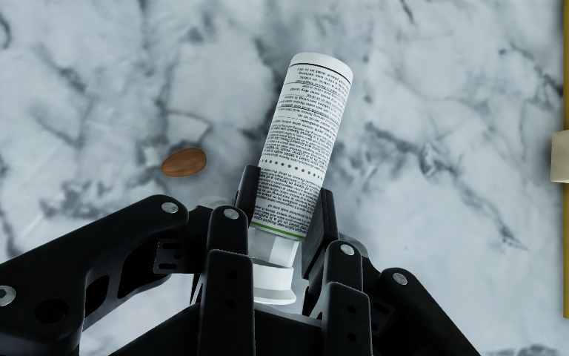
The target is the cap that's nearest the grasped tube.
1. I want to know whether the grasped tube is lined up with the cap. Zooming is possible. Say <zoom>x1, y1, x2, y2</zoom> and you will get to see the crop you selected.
<zoom>110, 70, 330, 290</zoom>
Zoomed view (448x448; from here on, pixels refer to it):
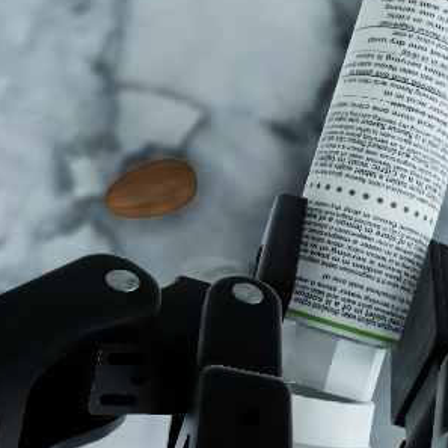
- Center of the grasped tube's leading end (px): (316, 384)
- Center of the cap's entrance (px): (306, 390)
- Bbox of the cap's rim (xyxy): [247, 378, 365, 403]
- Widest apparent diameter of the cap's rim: 120 px
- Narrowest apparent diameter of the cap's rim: 12 px
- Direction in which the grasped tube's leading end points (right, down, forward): [-0.29, 0.95, -0.11]
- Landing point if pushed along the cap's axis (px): (315, 392)
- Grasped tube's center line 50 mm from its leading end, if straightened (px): (361, 152)
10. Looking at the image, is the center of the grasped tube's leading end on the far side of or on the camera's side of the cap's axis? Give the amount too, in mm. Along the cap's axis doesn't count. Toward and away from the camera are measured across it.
Unclear from this view: somewhere between 3.0 mm to the camera's side and 11.0 mm to the far side. I'd look again from closer, or from another side.
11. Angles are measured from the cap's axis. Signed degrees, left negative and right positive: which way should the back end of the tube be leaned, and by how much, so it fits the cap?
-6.0°
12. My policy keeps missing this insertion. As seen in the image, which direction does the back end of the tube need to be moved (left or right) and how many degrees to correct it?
Left, 6.0 degrees
